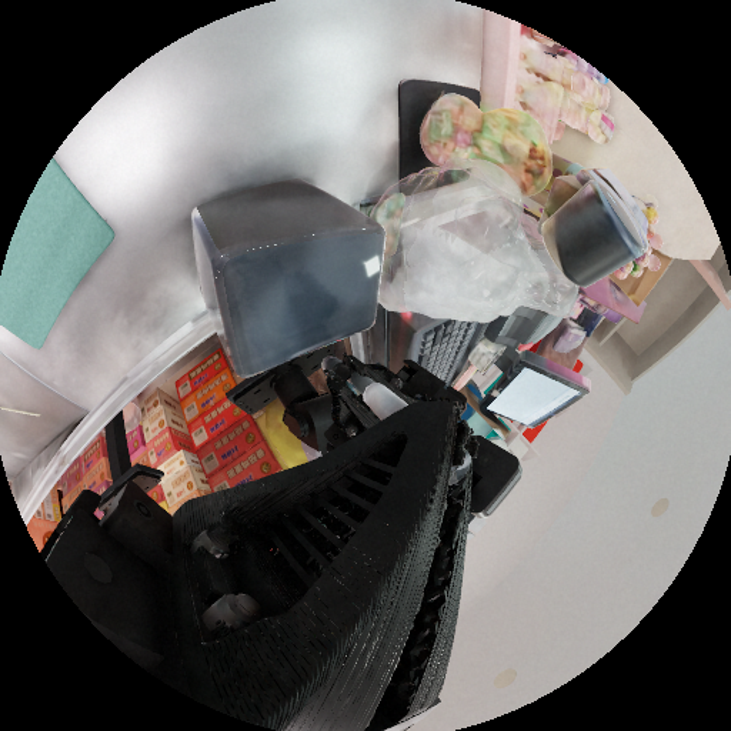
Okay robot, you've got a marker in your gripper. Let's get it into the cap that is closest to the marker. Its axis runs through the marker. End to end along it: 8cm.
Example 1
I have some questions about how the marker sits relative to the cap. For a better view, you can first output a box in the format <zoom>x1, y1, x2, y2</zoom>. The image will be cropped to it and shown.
<zoom>290, 310, 440, 460</zoom>
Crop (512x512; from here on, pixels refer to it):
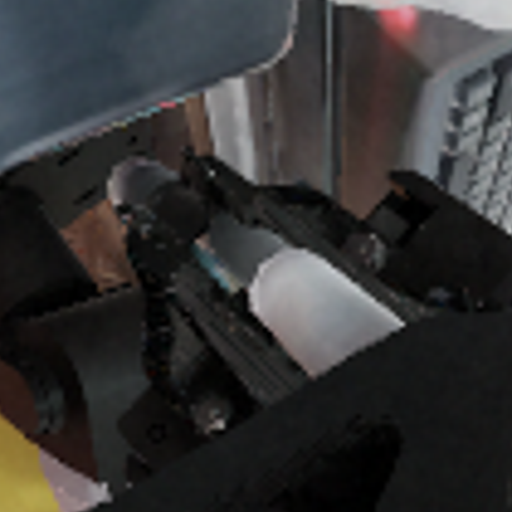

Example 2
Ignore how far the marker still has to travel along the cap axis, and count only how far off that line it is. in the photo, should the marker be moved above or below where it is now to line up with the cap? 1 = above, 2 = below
1
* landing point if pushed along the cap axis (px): [216, 223]
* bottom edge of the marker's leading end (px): [232, 260]
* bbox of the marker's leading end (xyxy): [206, 208, 258, 260]
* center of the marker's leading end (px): [232, 234]

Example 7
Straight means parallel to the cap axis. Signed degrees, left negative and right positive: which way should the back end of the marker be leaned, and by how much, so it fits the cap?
+3°

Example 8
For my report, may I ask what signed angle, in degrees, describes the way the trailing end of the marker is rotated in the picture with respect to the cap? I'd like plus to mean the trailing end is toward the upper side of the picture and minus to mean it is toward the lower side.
-3°
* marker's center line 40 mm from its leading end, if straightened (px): [363, 317]
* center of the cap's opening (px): [178, 216]
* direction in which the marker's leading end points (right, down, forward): [-0.31, -0.23, 0.92]
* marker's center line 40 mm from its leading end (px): [341, 338]

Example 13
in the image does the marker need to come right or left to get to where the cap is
left

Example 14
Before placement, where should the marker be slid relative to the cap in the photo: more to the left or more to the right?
It should be slid more to the left.
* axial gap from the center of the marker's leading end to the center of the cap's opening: 7.4 mm
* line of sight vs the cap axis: 21 deg
